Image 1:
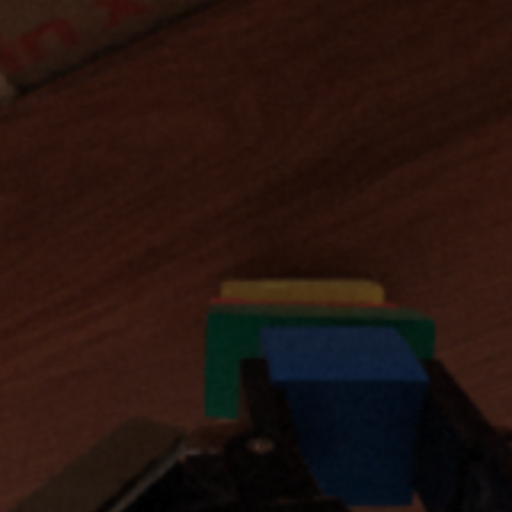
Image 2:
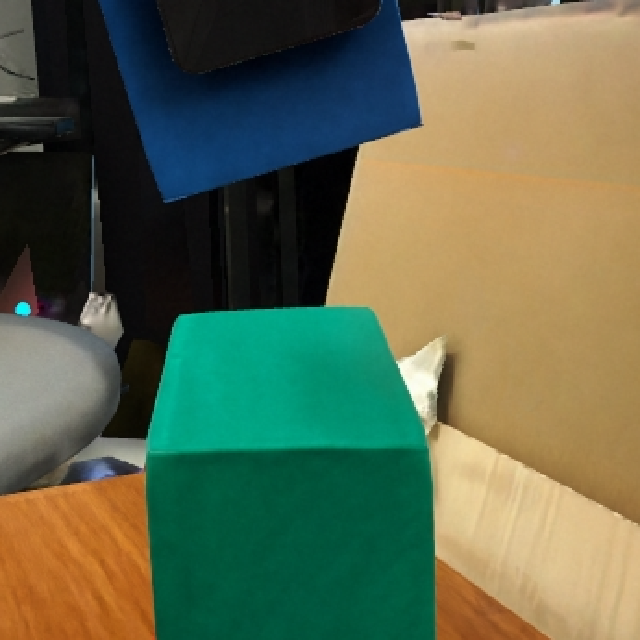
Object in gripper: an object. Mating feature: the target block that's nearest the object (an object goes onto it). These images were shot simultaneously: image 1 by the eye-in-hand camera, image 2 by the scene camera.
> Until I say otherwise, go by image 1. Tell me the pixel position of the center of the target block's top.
(317, 370)
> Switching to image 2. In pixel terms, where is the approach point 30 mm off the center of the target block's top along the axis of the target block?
(269, 117)
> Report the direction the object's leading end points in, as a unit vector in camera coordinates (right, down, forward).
[0.32, 0.91, 0.25]
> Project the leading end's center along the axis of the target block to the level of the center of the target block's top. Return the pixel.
(290, 359)
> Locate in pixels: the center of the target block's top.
(277, 362)
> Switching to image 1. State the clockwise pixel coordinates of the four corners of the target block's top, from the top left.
(205, 313), (438, 318), (429, 428), (203, 419)
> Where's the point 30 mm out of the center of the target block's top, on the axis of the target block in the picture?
(329, 394)
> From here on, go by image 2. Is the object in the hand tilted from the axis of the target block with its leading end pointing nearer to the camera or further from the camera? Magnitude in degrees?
5 deg further
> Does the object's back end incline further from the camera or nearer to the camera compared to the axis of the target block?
nearer
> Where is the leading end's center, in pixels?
(283, 142)
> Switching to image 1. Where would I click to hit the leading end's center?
(322, 384)
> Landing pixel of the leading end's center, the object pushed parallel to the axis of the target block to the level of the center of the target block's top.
(311, 364)
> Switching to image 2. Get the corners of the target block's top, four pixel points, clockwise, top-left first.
(174, 311), (373, 303), (438, 443), (139, 448)
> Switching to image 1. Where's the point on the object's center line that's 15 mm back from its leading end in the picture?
(334, 414)
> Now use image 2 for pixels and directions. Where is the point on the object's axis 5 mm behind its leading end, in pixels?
(272, 102)
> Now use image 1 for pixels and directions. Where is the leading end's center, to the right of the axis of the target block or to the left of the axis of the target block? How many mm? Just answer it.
1.4 mm left
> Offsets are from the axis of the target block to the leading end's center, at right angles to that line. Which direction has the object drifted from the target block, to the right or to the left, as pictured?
It has drifted to the left.
